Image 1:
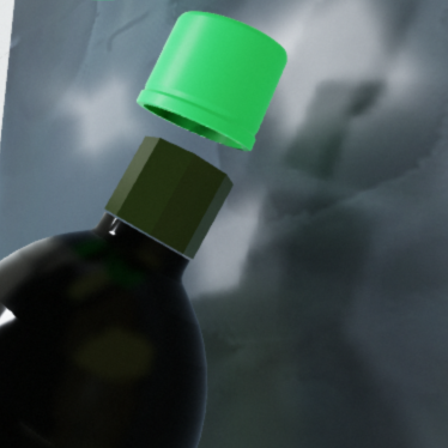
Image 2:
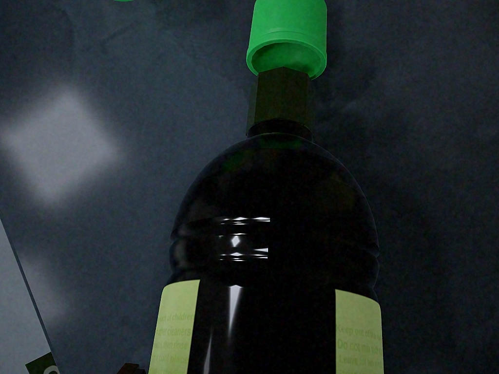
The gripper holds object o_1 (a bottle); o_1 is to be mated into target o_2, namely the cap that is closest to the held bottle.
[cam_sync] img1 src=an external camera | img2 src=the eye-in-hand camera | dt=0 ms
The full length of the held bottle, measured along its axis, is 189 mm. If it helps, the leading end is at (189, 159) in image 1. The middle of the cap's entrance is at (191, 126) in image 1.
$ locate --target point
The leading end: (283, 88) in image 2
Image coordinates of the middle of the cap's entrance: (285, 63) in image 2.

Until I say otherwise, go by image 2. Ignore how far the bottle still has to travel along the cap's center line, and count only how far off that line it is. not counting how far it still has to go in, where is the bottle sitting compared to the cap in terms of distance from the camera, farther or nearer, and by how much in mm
farther, 5 mm

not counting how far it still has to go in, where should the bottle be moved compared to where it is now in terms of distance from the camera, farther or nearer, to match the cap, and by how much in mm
nearer, 5 mm

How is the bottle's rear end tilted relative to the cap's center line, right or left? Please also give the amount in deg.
1° right

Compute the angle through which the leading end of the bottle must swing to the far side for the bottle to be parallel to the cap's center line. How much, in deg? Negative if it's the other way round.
-7

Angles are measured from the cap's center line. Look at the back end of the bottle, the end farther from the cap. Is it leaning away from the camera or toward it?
Toward it
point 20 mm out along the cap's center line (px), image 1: (158, 199)
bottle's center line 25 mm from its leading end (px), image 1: (141, 246)
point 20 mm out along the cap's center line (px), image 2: (281, 111)
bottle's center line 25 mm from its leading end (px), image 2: (279, 145)
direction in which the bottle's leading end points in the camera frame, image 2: [0.08, -0.91, 0.40]
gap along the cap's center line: 8 mm
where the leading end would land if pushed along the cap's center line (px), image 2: (284, 70)
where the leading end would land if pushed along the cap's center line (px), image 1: (201, 132)

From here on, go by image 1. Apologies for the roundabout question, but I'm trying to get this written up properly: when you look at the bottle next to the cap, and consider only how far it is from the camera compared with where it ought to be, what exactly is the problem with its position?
It's too far from the camera

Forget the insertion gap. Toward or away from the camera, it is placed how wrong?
Too far away from the camera
